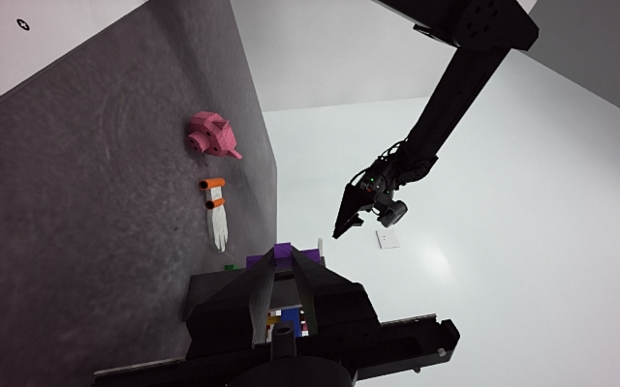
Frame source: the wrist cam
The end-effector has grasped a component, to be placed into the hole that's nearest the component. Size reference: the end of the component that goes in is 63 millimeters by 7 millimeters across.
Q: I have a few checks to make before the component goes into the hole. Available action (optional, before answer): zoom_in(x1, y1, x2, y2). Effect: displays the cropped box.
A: zoom_in(230, 210, 340, 320)
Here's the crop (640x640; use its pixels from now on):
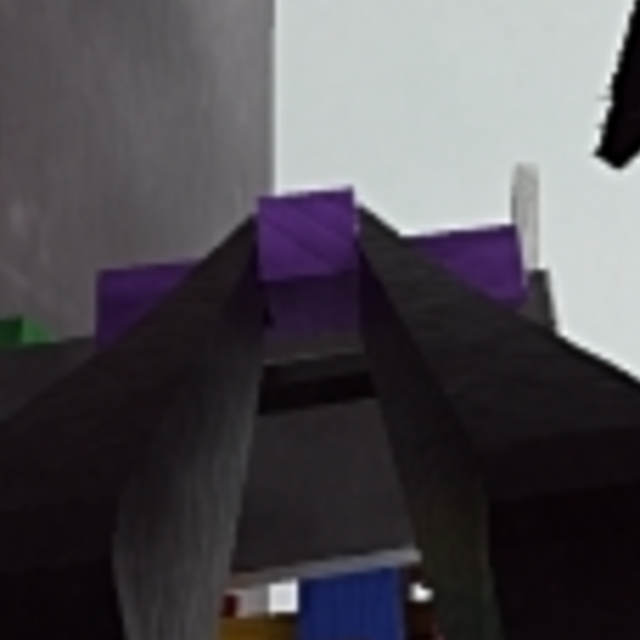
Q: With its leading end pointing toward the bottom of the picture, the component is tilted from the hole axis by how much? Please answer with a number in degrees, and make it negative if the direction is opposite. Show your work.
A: Leading end at [324, 352]
50 mm back along its center line: [315, 288]
If it were straight, that would be at [277, 286]
The difference has a component of 1.3 px toward the bottom of the picture
At about 6.32 px/mm, that's 1.3 / 6.32 = 0.2 mm
Its back end leans asin(0.2 / 50) = 0° that way
Answer: 0
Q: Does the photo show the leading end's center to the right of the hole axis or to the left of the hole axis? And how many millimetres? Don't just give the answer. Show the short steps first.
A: Leading end at [324, 352], hole at [297, 384]
Gap along the axis ≈ 7.9 mm
Pushed straight in, it lands at [330, 361]
Its miss has a component of 31.3 px right
Scale that way ≈ 4.85 px/mm
Offset = 31.3 / 4.85 = 6.5 mm
Answer: 6.5 mm right
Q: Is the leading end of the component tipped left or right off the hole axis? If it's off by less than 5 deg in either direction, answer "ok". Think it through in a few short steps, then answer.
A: Leading end at [324, 352]
50 mm back along its center line: [315, 288]
If it were straight, that would be at [277, 286]
The difference has a component of 37.8 px right
At about 6.11 px/mm, that's 37.8 / 6.11 = 6.2 mm
Its back end leans asin(6.2 / 50) = 7° that way, so its leading end points left
Answer: left
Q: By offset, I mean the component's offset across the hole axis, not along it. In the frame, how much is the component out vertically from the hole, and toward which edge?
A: 4.5 mm, toward the top edge
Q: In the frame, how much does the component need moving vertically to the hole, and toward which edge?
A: 4.5 mm, toward the bottom edge
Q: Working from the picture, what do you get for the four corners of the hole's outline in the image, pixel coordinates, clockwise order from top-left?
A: [137, 383], [453, 337], [459, 385], [136, 433]
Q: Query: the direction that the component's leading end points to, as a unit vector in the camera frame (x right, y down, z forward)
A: [-0.08, 0.54, 0.83]
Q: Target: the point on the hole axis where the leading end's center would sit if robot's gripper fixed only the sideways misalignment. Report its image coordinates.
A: [290, 376]
